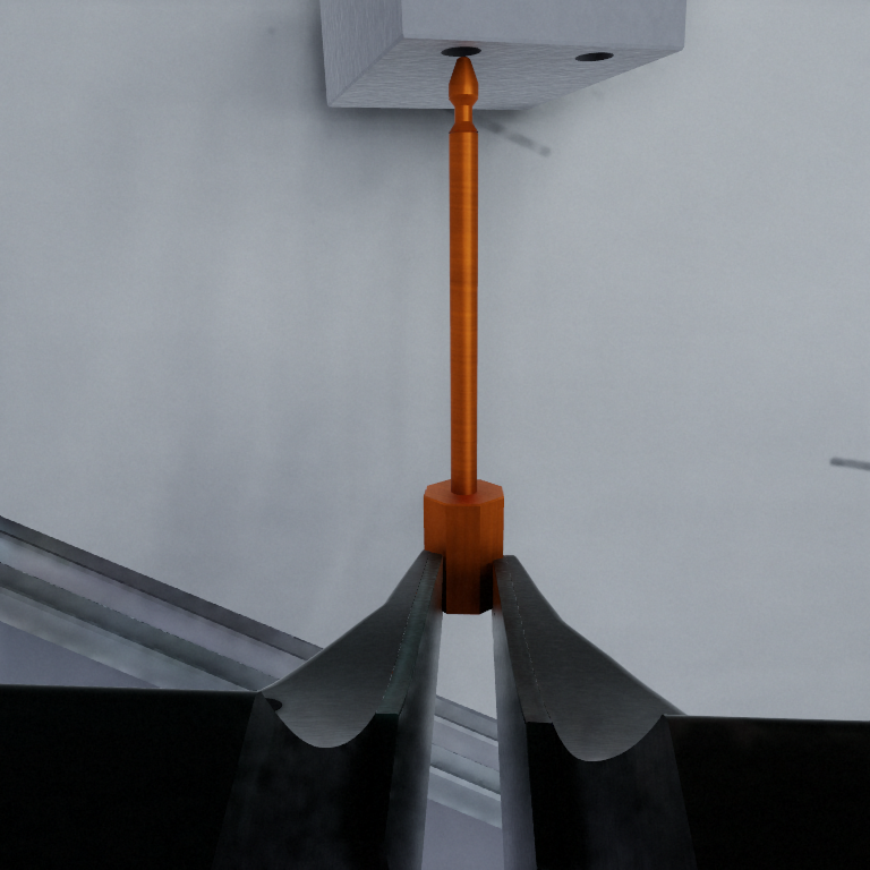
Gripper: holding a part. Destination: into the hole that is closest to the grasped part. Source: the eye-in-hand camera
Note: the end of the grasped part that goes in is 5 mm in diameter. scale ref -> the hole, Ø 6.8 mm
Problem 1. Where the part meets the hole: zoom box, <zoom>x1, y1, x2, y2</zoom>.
<zoom>320, 0, 580, 260</zoom>
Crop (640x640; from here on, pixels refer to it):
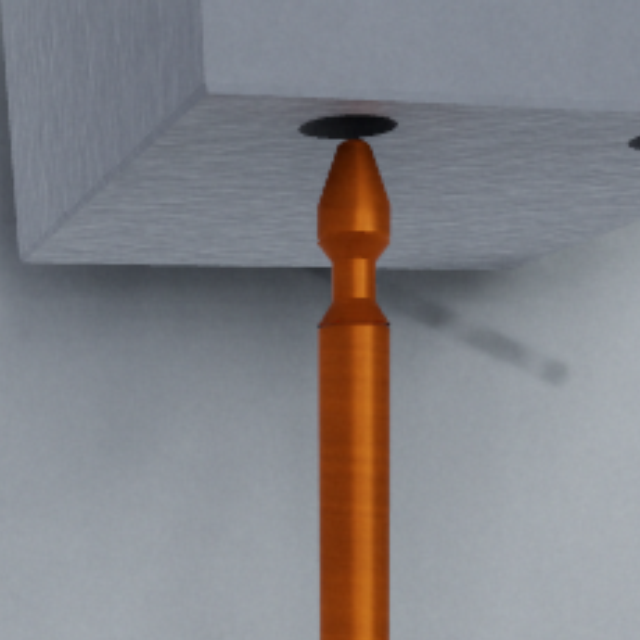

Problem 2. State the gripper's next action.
Move the part 3.1 mm away from the camera. Then push it straight in.
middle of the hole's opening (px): (348, 127)
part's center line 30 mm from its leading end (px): (354, 604)
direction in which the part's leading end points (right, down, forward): [-0.01, -0.97, -0.25]
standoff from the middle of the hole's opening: 1.6 mm
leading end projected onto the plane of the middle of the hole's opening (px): (353, 115)
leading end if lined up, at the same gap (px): (348, 152)
